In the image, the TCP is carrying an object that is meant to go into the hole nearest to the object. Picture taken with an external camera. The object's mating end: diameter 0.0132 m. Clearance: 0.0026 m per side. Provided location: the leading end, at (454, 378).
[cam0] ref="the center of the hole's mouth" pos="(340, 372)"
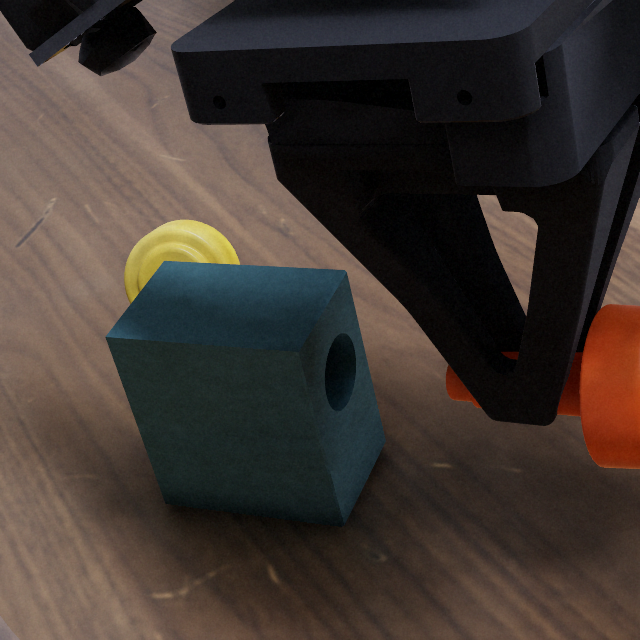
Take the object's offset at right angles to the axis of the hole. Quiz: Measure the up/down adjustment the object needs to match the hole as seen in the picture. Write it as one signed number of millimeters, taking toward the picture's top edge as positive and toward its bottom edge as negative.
-0.7 mm
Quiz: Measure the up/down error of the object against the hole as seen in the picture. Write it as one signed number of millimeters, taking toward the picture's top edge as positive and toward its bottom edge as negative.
+0.7 mm
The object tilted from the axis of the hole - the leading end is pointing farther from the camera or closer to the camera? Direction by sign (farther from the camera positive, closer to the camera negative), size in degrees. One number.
6
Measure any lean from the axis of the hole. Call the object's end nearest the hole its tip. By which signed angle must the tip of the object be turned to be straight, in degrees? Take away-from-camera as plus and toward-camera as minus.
-6°
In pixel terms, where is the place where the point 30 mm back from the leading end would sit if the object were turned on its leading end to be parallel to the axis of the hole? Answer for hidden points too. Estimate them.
(589, 389)
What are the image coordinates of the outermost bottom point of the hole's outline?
(337, 411)
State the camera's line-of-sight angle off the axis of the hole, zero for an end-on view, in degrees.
67 deg
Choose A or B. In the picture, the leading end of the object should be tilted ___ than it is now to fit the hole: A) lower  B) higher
B
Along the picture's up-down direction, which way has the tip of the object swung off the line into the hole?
Downward
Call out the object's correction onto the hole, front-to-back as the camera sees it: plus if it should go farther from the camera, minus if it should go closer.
+10.4 mm
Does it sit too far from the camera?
No.
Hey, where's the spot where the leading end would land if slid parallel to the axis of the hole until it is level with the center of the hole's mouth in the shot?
(323, 367)
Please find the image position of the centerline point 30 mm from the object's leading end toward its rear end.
(585, 384)
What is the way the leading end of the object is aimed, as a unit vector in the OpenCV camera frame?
[-0.87, -0.02, 0.50]
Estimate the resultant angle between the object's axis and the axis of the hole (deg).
6 deg
